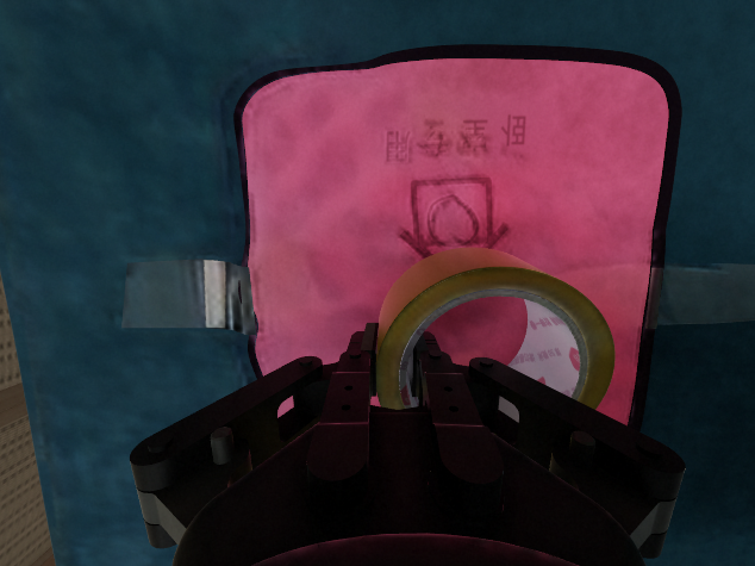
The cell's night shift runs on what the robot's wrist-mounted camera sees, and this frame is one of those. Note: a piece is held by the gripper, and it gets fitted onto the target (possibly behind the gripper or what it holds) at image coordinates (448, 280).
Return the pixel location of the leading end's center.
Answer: x=464, y=327

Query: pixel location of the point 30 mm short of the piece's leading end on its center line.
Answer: x=480, y=353

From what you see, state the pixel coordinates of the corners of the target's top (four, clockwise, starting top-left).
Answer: x=234, y=59, x=678, y=53, x=628, y=466, x=261, y=464

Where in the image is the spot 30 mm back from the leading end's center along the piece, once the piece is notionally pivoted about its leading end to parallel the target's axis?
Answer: x=481, y=344

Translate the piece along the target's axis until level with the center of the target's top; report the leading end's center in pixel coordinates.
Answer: x=450, y=313

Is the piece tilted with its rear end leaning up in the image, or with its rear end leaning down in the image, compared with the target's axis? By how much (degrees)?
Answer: down, 9°

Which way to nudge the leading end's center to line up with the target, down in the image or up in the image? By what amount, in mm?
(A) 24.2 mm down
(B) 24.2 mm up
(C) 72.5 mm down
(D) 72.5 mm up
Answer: B

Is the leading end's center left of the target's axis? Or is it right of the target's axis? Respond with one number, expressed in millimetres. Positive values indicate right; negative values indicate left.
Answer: 2.3

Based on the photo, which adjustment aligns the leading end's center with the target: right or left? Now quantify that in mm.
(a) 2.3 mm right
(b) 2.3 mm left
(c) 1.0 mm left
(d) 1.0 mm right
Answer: b
